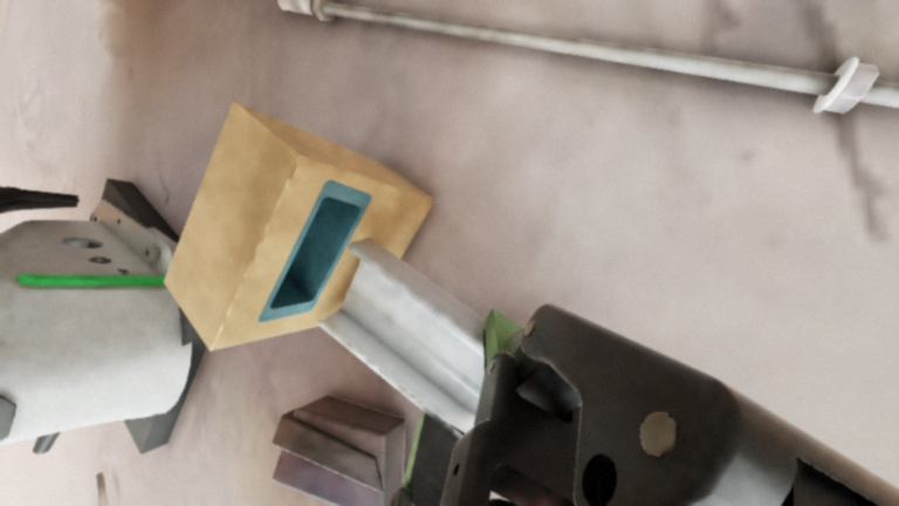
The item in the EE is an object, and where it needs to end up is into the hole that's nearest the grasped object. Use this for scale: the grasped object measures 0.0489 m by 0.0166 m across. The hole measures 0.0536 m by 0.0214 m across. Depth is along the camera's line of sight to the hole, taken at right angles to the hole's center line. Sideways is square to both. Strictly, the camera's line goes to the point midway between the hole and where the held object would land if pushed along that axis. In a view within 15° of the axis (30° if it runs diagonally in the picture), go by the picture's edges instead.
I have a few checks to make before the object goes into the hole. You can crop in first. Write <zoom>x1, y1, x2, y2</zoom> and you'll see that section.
<zoom>190, 140, 520, 470</zoom>
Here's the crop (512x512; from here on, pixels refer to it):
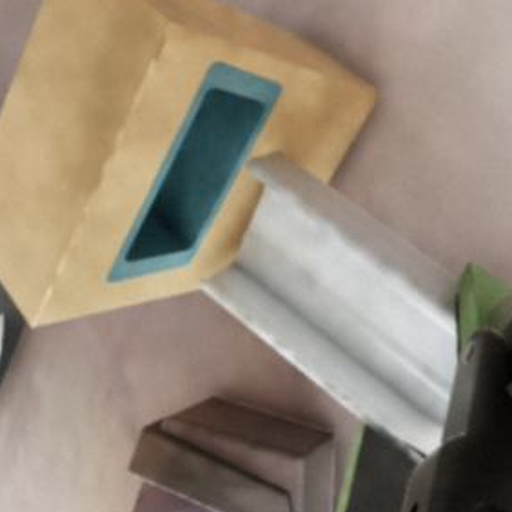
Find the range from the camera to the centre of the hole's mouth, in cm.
14.7 cm
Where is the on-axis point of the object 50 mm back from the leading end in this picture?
x=372, y=321
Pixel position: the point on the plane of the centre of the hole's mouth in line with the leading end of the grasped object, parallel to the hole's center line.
x=229, y=207
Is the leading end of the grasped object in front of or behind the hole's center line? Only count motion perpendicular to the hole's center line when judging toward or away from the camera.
behind
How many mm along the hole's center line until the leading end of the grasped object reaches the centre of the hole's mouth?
5.2 mm
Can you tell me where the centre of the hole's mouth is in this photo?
x=198, y=179
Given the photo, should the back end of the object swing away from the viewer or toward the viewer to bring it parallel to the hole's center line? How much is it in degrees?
toward, 10°
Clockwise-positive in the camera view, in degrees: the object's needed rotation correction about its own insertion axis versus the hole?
12°
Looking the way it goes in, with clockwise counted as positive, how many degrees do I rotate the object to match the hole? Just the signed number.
+12
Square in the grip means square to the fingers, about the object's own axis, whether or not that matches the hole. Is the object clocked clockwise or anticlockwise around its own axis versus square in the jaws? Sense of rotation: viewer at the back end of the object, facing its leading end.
anticlockwise
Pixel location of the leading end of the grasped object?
x=239, y=218
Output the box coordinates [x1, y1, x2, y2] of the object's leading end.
[196, 146, 284, 287]
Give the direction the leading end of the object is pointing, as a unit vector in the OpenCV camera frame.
[-0.81, -0.56, 0.18]
